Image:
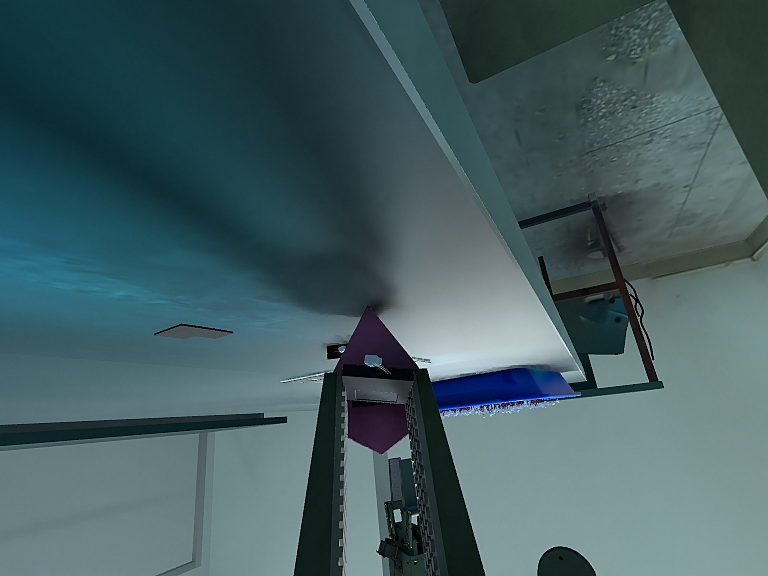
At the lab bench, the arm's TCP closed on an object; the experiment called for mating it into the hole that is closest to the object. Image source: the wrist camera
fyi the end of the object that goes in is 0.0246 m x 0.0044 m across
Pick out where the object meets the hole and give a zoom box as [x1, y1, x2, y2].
[320, 350, 460, 490]
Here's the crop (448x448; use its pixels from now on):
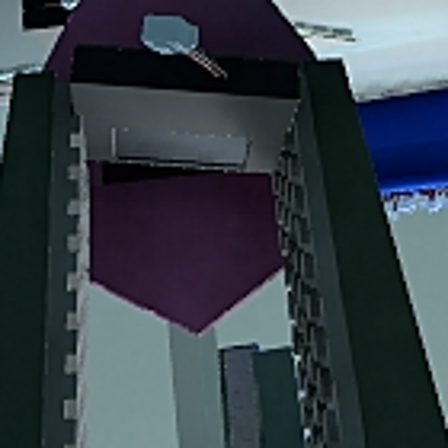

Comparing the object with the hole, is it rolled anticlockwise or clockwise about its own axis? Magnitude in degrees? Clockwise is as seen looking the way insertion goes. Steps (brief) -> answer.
Across its leading end, its midline runs from (84, 142) to (275, 156)
Matched to the hole, that would run from (84, 158) to (274, 140)
So it's rolled about 10° clockwise
Answer: clockwise, 10°

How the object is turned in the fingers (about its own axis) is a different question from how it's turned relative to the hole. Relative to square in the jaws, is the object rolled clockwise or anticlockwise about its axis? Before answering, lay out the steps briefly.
Across its leading end, its midline runs from (84, 142) to (275, 156)
Square in the fingers, that would run from (84, 154) to (275, 144)
So it's rolled about 7° clockwise
Answer: clockwise

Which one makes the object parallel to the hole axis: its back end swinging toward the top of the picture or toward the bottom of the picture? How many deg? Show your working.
Leading end at (180, 149)
30 mm back along its center line: (185, 72)
If it were straight, that would be at (156, 134)
The difference has a component of 62.4 px toward the top of the picture
At about 9.66 px/mm, that's 62.4 / 9.66 = 6.5 mm
Its back end leans asin(6.5 / 30) = 13° that way, so its leading end points toward the bottom of the picture
Answer: down, 13°
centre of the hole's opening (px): (181, 154)
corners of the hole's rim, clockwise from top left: (85, 144), (274, 122), (280, 165), (88, 186)
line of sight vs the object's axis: 15°
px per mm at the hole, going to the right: 7.5
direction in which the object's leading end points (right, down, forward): [-0.04, 0.52, 0.85]

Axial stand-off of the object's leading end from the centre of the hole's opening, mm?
Unclear when looking along the axis: roughly 0 to 15 mm. A look from the side would settle it.
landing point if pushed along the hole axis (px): (184, 152)
